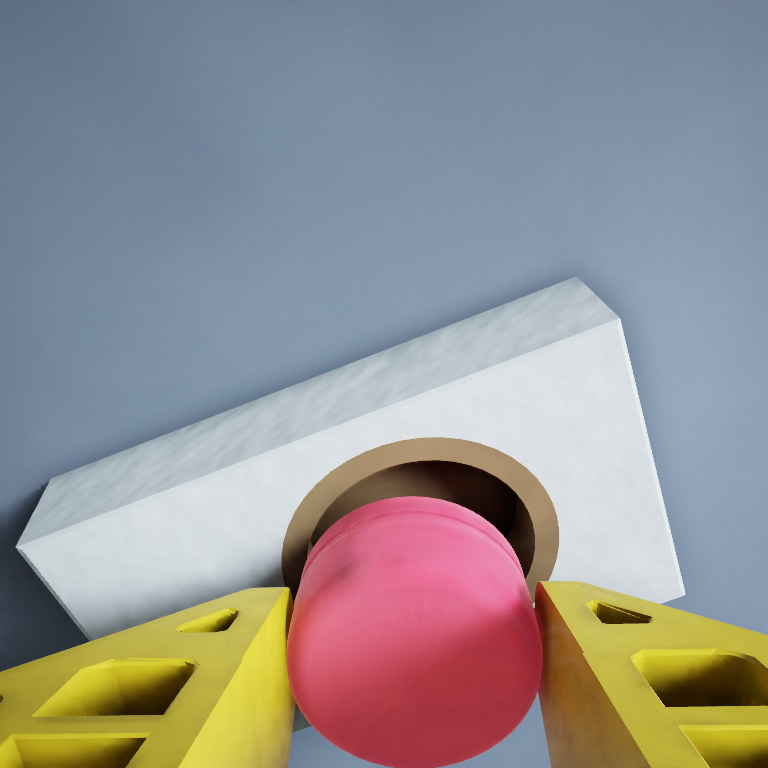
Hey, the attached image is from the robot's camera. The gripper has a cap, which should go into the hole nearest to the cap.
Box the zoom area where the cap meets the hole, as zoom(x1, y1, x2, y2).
zoom(190, 330, 620, 760)
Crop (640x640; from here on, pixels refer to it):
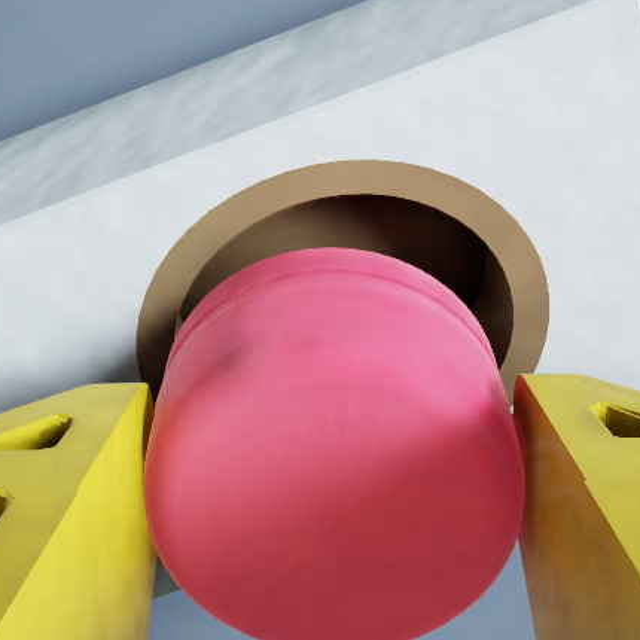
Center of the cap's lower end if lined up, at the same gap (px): [350, 359]
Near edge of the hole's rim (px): [317, 198]
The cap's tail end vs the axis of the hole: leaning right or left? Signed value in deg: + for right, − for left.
-6
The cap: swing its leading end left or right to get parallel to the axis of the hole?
Left
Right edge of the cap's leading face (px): [496, 368]
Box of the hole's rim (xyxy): [174, 193, 513, 466]
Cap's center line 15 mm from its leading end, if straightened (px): [356, 521]
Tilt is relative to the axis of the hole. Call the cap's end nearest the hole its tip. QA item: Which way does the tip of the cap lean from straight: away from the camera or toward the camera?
The tip leans 8° away from the camera.
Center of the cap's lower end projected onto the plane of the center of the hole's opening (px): [326, 373]
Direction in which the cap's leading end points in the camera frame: [0.02, -0.34, 0.94]
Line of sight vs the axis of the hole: 41°
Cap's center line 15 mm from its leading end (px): [333, 504]
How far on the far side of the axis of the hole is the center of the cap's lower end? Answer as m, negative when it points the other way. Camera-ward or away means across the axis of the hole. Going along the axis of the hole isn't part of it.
0.0036
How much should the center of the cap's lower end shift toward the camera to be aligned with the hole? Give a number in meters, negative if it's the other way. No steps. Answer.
0.0036
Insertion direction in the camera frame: [-0.10, -0.45, 0.89]
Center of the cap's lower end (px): [330, 393]
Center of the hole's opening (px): [346, 339]
